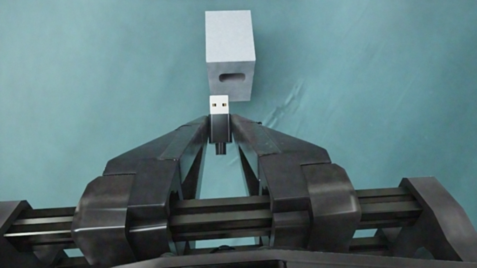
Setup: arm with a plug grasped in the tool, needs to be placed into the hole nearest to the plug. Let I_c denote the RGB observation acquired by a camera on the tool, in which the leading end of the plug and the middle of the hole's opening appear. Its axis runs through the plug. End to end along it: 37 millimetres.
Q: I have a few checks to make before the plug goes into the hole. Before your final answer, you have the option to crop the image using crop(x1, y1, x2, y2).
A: crop(160, 50, 290, 180)
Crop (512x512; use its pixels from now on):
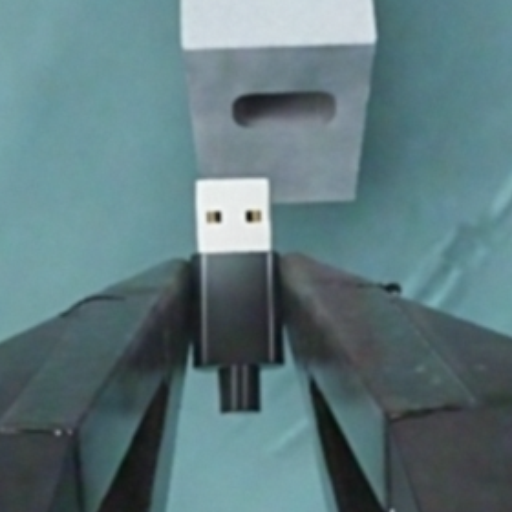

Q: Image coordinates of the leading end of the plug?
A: (232,184)

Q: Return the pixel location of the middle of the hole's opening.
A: (284,110)

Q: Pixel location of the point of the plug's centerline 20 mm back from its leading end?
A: (236,306)

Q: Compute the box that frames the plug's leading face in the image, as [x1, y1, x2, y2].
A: [194, 179, 270, 189]

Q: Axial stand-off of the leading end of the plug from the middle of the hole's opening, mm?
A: 13.9 mm

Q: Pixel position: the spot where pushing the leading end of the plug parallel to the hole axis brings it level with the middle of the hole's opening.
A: (229,112)

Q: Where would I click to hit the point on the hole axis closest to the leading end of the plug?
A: (288,182)

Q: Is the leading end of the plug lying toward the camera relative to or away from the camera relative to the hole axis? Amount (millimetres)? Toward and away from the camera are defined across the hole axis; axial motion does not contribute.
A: 0.1 mm toward

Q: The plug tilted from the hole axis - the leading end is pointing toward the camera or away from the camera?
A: Toward

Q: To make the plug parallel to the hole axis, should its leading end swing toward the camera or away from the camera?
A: Away
